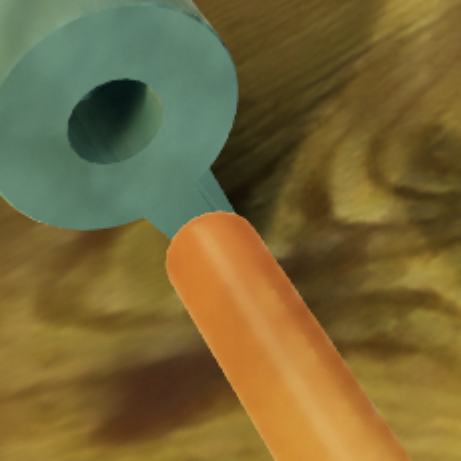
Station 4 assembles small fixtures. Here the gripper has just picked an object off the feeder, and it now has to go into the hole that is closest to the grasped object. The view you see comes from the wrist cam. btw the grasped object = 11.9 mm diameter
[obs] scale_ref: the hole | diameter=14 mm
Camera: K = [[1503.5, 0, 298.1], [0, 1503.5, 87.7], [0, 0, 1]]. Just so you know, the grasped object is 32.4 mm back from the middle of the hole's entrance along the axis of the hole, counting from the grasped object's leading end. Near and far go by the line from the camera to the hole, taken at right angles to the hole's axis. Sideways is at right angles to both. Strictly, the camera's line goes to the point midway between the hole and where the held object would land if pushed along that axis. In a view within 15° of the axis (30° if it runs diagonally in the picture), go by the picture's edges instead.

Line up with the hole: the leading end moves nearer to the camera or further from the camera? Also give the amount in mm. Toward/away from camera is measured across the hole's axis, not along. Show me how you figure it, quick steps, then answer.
Leading end at [204, 241], hole at [115, 122]
Gap along the axis ≈ 32.4 mm
Pushed straight in, it lands at [117, 104]
Its miss has a component of 14.1 px nearer to the camera
Scale that way ≈ 5.62 px/mm
Offset = 14.1 / 5.62 = 2.5 mm
So: further, 2.5 mm
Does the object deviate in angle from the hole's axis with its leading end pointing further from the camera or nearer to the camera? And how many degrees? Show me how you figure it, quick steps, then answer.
If it were straight, the object would be seen about 44° from end-on
It's seen about 45° from end-on
Its rear end leans 45 - 44 = 1° further from the camera, so its leading end points nearer to the camera
So: nearer, 1°
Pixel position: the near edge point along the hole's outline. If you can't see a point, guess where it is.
[94, 87]
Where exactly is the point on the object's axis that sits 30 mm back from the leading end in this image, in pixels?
[308, 406]
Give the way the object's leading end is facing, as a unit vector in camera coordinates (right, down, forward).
[-0.42, -0.52, 0.74]
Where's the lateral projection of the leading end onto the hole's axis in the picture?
[200, 260]
